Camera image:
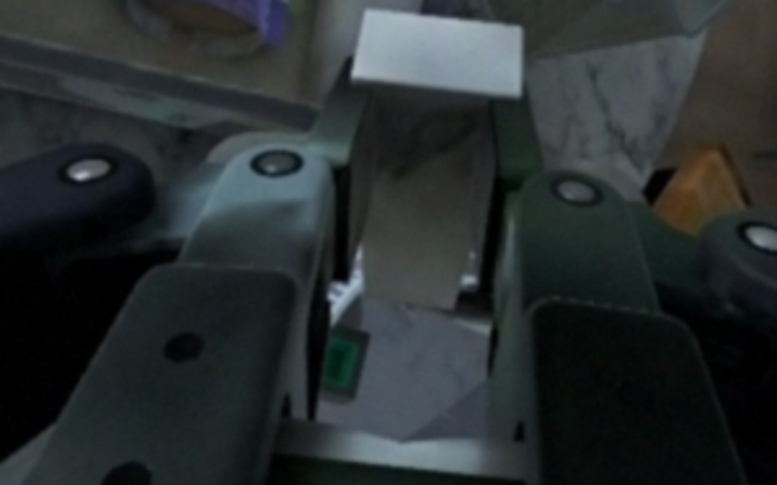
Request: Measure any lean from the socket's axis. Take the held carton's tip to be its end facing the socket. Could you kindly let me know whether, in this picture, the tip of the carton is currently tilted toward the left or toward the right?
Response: The tip is tilted toward the right.
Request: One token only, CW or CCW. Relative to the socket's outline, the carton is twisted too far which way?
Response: CCW
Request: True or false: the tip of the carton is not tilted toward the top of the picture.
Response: True
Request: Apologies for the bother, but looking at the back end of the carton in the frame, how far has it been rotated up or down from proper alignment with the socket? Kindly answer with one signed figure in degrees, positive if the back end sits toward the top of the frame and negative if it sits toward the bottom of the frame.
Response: +3.2°
